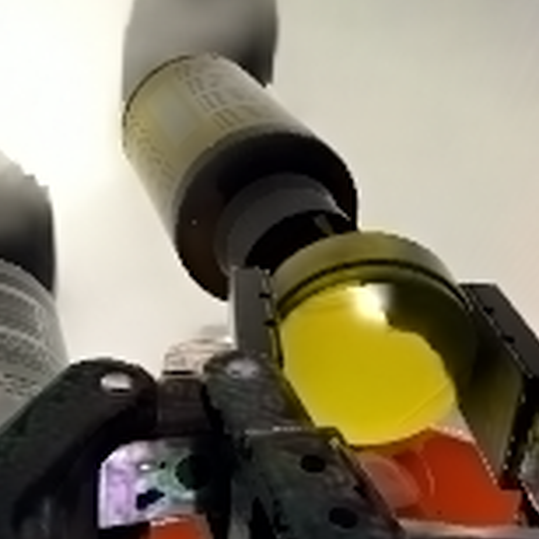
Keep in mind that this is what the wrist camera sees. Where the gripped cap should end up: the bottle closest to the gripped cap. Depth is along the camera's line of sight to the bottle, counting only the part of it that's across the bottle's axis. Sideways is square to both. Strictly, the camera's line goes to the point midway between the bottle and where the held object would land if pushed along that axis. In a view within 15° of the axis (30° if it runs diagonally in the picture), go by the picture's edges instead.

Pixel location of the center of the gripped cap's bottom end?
(356, 320)

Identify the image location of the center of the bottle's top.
(305, 270)

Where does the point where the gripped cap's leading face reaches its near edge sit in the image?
(303, 248)

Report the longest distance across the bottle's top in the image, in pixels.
135

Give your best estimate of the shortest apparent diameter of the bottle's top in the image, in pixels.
107

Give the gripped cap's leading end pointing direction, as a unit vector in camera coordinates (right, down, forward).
[0.04, -0.51, 0.86]

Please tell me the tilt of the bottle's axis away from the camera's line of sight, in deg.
37

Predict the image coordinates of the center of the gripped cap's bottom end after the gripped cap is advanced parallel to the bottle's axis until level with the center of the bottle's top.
(294, 242)

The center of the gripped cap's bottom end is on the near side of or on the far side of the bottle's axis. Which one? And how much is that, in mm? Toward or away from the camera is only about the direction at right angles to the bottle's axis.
8.1 mm to the near side

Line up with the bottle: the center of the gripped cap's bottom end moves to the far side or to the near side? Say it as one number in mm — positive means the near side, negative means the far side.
-8.1
